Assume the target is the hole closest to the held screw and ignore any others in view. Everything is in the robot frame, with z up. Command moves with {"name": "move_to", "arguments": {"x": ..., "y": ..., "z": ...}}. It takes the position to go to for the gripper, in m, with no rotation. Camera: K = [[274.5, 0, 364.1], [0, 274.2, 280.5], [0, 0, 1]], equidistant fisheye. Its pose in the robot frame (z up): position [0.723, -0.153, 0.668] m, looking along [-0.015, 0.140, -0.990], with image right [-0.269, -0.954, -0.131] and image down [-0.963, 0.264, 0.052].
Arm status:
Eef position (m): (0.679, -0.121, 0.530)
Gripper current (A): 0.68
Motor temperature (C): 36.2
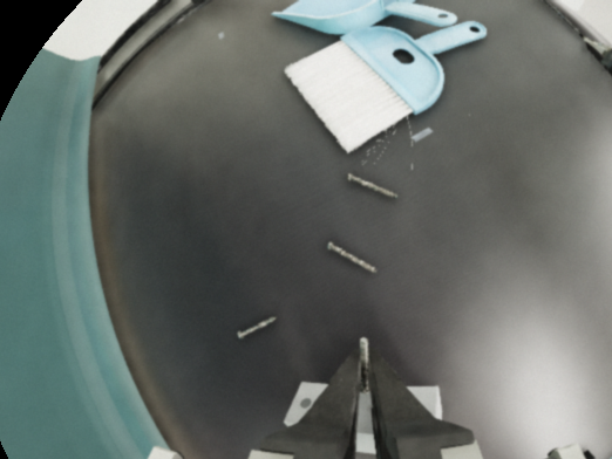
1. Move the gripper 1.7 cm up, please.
{"name": "move_to", "arguments": {"x": 0.679, "y": -0.121, "z": 0.547}}
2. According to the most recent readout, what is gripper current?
0.68 A
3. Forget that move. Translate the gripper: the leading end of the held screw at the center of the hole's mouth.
{"name": "move_to", "arguments": {"x": 0.664, "y": -0.121, "z": 0.526}}
